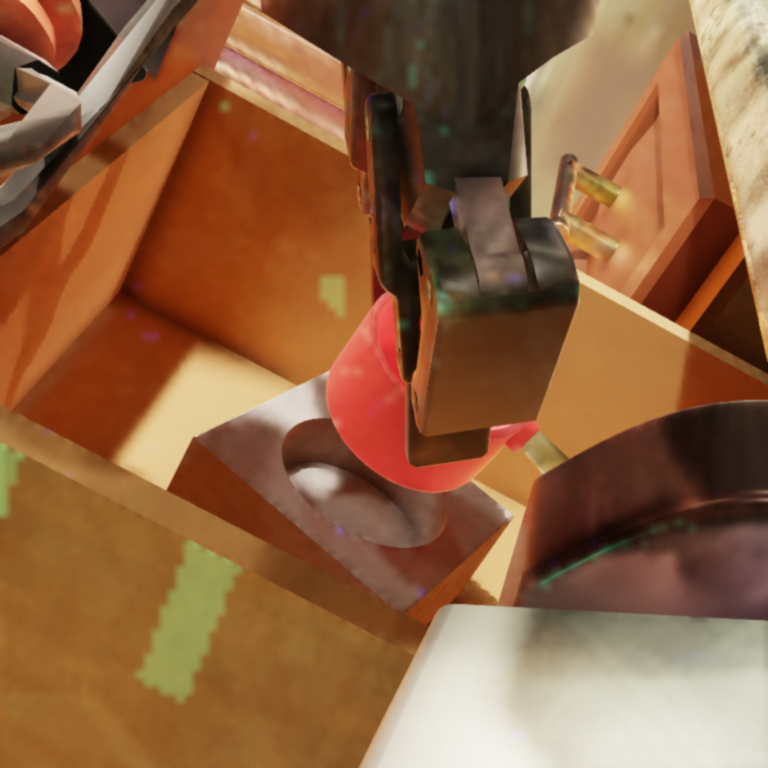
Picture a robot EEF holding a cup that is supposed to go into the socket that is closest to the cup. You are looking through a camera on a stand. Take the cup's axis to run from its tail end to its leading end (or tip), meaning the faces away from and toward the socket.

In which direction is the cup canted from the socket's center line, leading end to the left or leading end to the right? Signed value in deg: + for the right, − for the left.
-6

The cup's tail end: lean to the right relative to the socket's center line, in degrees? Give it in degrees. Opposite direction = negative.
6

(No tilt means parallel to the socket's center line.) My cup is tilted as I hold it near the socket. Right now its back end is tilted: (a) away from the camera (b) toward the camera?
b

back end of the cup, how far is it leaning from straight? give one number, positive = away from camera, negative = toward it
-12°
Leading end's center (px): [402, 421]
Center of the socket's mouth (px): [366, 480]
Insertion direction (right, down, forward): [-0.44, 0.75, 0.49]
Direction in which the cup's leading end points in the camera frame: [-0.47, 0.59, 0.65]
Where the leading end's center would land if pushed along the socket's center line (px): [366, 480]
